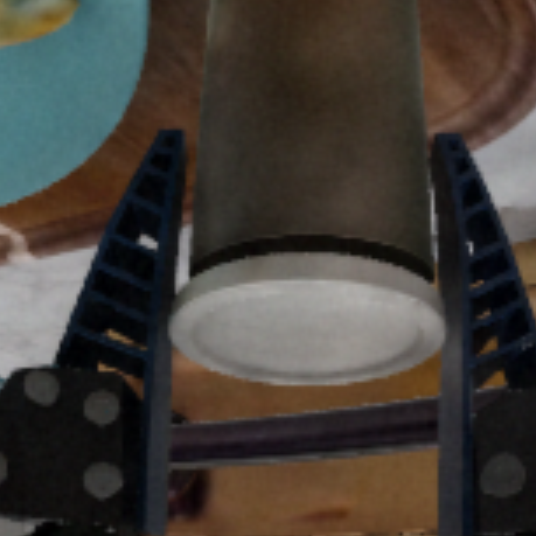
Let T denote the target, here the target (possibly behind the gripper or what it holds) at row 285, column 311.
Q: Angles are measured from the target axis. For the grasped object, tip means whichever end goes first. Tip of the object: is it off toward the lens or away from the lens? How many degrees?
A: Away from the lens, 5°
